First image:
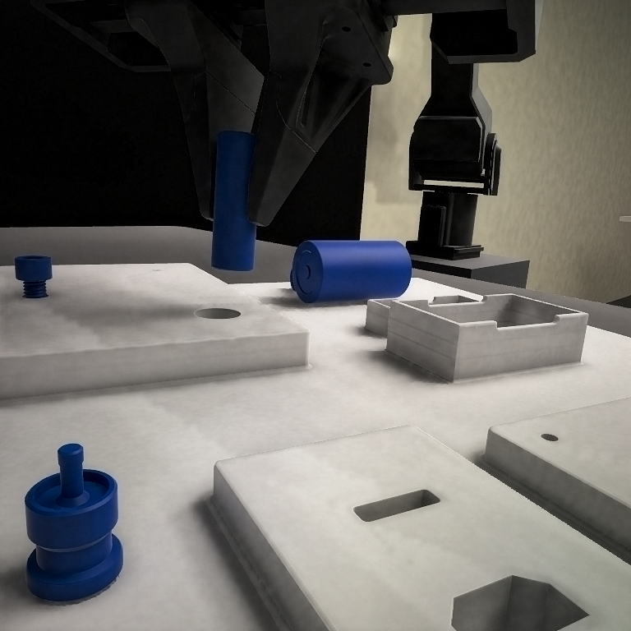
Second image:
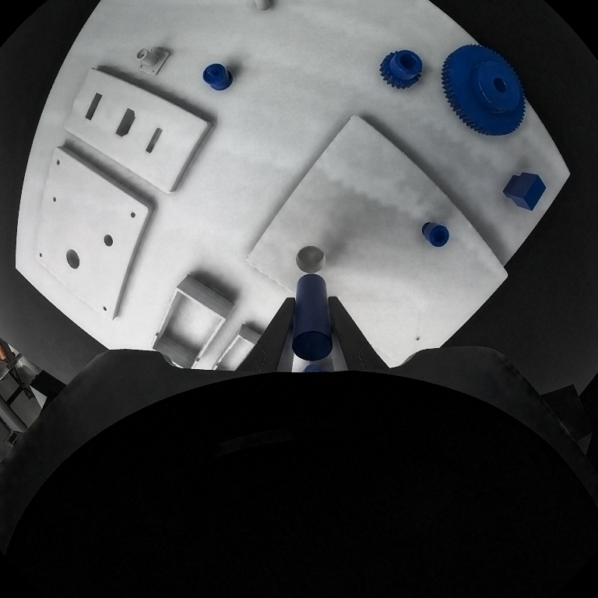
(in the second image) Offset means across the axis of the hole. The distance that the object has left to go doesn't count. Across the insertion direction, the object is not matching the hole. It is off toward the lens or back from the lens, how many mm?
Back from the lens, 9.8 mm.

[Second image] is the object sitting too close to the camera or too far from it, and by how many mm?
too far from the camera, 9.8 mm

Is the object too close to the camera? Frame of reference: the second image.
No.

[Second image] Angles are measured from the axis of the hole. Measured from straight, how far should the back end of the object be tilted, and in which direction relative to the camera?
4°, toward the camera
